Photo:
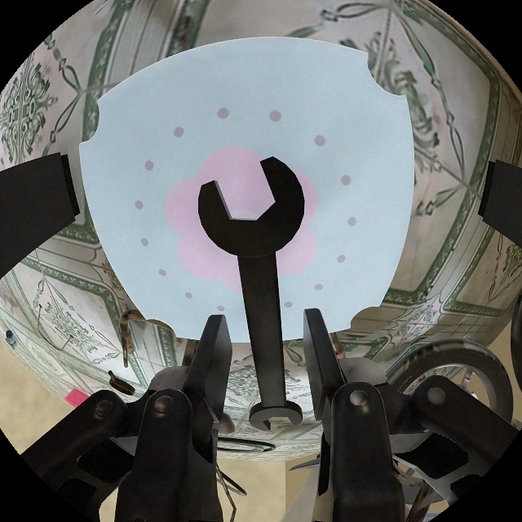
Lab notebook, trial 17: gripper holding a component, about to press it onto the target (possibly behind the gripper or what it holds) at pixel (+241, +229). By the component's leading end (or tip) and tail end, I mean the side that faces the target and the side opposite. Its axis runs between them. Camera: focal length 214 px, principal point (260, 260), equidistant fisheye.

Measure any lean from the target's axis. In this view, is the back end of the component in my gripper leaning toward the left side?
Yes
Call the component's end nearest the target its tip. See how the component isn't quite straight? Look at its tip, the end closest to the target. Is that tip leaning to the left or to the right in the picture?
Right
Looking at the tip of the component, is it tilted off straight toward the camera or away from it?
Away
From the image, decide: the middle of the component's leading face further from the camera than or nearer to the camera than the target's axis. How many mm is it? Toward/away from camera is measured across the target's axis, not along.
Further, 27.0 mm
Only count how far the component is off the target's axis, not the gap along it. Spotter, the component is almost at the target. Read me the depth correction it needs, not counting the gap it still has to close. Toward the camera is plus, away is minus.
+27.0 mm
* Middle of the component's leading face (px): (269, 341)
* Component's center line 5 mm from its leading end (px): (269, 349)
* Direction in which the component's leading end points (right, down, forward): [0.03, -0.29, 0.96]
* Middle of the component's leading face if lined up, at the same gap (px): (226, 289)
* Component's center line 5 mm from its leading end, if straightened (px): (269, 351)
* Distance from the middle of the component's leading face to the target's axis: 32.2 mm
